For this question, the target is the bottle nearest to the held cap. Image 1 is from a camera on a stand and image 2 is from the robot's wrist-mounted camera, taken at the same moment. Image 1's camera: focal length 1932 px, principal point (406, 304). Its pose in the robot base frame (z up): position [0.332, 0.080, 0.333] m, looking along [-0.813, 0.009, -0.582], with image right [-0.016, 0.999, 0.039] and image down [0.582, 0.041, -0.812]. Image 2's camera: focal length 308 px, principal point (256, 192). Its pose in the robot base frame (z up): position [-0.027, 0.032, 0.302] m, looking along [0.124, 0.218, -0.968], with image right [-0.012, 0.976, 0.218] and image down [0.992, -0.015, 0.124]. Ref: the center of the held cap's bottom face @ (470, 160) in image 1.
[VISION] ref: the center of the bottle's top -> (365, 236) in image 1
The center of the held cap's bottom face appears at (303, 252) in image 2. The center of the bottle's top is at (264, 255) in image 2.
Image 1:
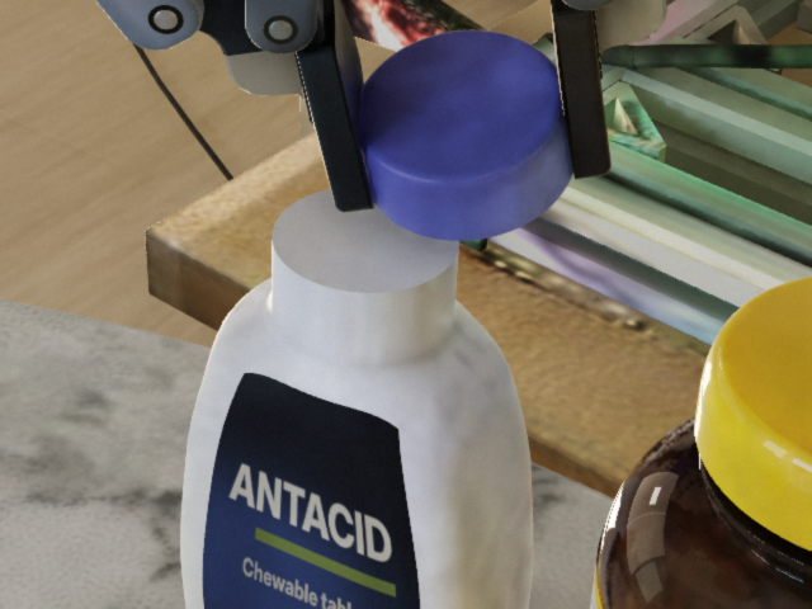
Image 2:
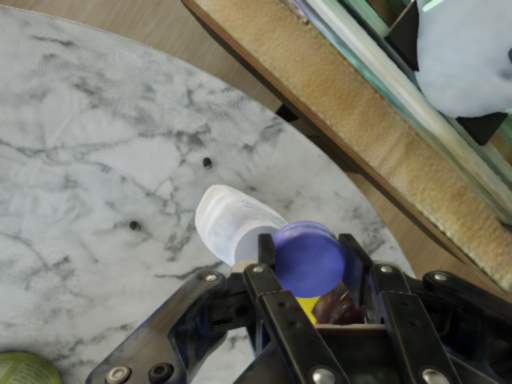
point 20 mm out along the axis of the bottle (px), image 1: (368, 144)
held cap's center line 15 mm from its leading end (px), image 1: (458, 103)
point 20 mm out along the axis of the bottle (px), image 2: (273, 267)
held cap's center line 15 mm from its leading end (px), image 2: (308, 269)
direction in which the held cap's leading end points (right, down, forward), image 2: [-0.01, -0.38, 0.93]
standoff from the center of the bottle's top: 14.3 mm
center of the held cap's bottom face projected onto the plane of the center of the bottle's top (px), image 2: (294, 244)
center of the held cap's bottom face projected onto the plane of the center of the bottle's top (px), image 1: (465, 225)
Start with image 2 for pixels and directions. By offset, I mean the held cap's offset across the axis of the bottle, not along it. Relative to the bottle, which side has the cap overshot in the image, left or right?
Right
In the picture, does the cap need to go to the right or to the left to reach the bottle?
It needs to go to the left.
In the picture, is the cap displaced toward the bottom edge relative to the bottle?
No
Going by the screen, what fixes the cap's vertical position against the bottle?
Bring it lower
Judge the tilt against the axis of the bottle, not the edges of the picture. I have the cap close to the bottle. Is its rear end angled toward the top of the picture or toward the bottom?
Bottom
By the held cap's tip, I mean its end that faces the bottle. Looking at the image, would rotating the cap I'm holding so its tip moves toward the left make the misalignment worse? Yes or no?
No
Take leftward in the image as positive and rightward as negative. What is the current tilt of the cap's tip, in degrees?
-11°
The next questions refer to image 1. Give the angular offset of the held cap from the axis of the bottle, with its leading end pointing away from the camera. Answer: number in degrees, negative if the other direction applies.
+16
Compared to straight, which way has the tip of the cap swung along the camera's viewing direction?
Away from the camera
